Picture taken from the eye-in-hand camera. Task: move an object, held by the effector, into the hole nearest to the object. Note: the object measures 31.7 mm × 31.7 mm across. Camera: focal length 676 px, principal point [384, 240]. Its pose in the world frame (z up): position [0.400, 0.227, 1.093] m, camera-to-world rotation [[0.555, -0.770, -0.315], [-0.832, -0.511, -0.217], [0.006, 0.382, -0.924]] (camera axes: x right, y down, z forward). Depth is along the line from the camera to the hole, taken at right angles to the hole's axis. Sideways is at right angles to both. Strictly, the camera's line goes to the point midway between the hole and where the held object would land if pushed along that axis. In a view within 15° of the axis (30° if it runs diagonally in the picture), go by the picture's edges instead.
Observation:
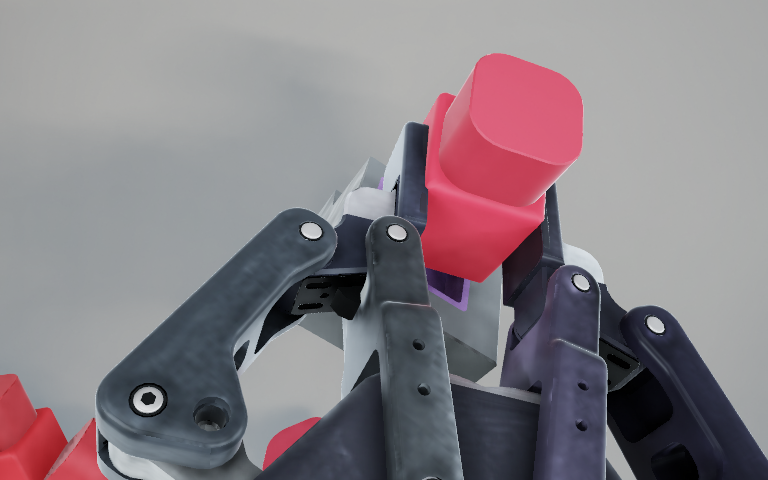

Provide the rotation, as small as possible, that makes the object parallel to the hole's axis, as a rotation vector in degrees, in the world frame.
[3, 20, -10]
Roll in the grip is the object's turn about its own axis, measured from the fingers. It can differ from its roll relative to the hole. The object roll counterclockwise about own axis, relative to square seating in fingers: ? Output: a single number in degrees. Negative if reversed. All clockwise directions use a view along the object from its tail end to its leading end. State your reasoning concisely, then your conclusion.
Across its leading end, its midline runs from [389, 208] to [487, 238]
Square in the fingers, that would run from [389, 209] to [487, 237]
So it's rolled about 1° clockwise
Answer: -1
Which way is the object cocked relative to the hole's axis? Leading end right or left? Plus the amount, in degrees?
Right, 3 degrees
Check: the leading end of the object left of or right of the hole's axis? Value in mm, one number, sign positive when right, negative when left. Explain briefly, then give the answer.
Leading end at [439, 223], hole at [422, 240]
Gap along the axis ≈ 8.3 mm
Pushed straight in, it lands at [423, 240]
Its miss has a component of 0.9 px right
Scale that way ≈ 3.27 px/mm
Offset = 0.9 / 3.27 = 0.3 mm
Answer: +0.3
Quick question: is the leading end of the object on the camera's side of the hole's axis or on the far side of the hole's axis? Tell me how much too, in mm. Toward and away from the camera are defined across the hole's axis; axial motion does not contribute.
Far side, 0.7 mm
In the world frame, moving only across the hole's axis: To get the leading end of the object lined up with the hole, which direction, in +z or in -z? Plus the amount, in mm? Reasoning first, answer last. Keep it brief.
Move right ≈ -0.3 mm, along [-0.10, -0.95, 0.30]
Move away from the camera ≈ -0.7 mm, along [0.31, -0.32, -0.90]
z: -0.3 × 0.3 + -0.7 × -0.9 = 0.5 mm
Answer: +z, 0.5 mm
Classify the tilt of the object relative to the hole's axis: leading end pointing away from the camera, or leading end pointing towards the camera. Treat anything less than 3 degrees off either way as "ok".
Away
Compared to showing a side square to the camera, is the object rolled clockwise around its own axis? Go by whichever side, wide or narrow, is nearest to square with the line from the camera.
No
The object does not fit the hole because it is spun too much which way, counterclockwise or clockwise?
counterclockwise
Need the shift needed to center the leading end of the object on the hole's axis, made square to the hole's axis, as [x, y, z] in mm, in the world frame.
[-0.2, 0.5, 0.5]
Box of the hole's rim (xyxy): [365, 182, 469, 304]
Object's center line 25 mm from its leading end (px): [472, 180]
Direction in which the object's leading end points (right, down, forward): [-0.29, 0.44, 0.85]
